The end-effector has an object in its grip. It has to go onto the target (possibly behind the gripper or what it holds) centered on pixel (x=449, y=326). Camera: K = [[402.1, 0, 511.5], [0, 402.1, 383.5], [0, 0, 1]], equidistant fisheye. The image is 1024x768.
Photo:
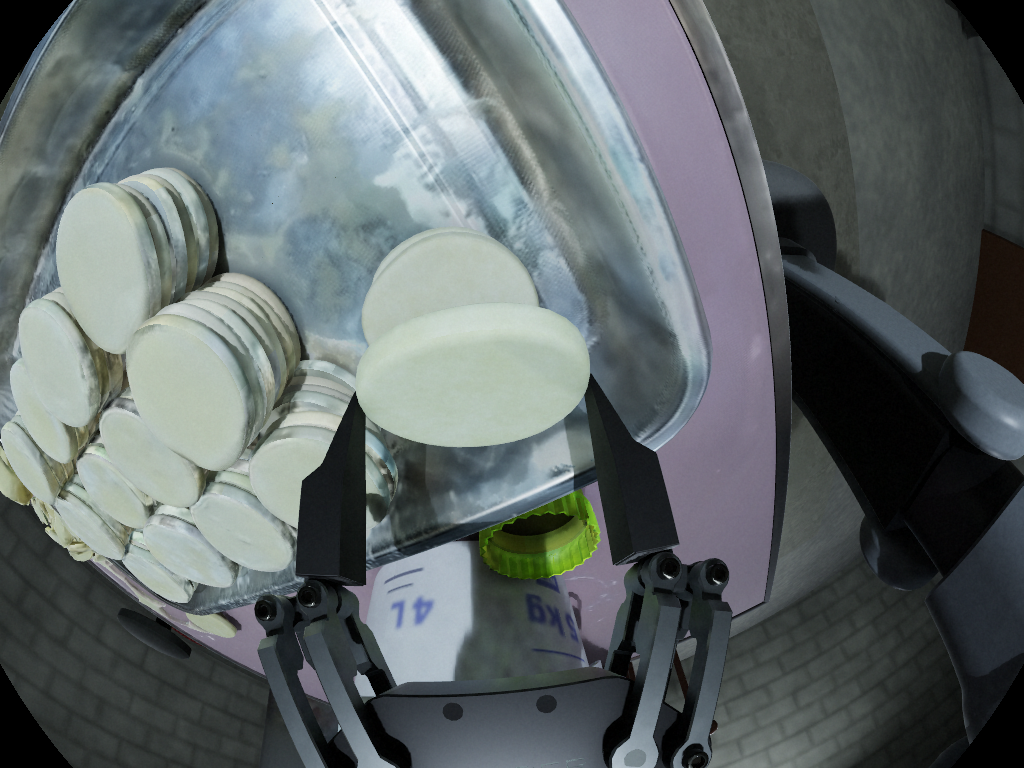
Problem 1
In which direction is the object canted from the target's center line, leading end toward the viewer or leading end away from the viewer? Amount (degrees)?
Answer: Toward, 28°
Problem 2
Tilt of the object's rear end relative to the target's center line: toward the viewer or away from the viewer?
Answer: Away
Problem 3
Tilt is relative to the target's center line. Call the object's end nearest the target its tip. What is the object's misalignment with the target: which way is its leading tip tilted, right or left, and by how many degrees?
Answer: Left, 4 degrees
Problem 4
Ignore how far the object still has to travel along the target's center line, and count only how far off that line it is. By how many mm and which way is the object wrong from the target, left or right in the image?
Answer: 9.9 mm right
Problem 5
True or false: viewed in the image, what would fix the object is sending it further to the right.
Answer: False
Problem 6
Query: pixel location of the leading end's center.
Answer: (474, 378)
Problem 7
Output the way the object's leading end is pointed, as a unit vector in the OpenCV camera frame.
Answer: [-0.10, -0.86, 0.50]
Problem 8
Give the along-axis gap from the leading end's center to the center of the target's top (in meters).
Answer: 0.0411 m
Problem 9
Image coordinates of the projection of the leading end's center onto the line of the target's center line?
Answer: (443, 378)
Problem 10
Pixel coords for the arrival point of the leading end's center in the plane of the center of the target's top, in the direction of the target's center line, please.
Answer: (473, 326)
